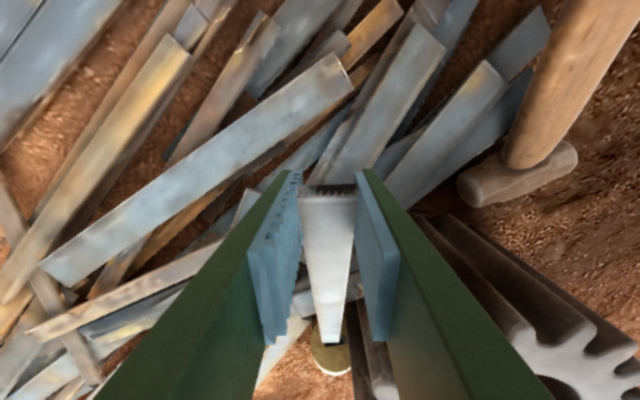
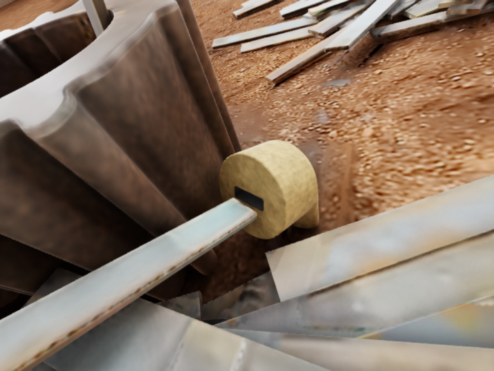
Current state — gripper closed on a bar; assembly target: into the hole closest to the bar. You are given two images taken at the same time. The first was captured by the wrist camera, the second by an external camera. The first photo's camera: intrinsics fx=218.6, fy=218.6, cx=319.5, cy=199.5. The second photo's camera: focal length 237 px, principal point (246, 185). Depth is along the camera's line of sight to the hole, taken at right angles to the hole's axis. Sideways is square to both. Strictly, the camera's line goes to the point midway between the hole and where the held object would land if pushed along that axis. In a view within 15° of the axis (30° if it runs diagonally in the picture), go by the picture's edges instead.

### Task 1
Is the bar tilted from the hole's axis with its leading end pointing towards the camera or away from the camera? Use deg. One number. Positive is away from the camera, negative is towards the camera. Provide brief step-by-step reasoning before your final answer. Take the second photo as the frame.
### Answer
If it were straight, the bar would be seen about 54° from end-on
It's seen about 53° from end-on
Its back end leans 54 - 53 = 1° towards the camera, so its leading end points away from the camera
Answer: 1

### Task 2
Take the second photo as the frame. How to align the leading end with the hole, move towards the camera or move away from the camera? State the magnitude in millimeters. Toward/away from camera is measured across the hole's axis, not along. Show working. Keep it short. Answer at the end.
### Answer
Leading end at (244, 208), hole at (248, 198)
Gap along the axis ≈ 9.2 mm
Pushed straight in, it lands at (254, 201)
Its miss has a component of 3.8 px towards the camera
Scale that way ≈ 1.01 px/mm
Offset = 3.8 / 1.01 = 3.8 mm
Answer: 3.8 mm away

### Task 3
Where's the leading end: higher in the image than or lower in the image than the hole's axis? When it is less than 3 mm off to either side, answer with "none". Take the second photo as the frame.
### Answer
Lower
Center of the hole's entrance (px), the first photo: (334, 341)
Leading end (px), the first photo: (330, 339)
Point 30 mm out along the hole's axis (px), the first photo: (335, 335)
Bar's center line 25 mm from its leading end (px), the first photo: (330, 335)
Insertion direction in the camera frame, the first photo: [0.02, 0.68, 0.73]
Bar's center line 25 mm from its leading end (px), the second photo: (210, 227)
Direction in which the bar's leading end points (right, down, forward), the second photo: [0.68, -0.34, 0.65]
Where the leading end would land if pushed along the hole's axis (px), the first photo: (330, 341)
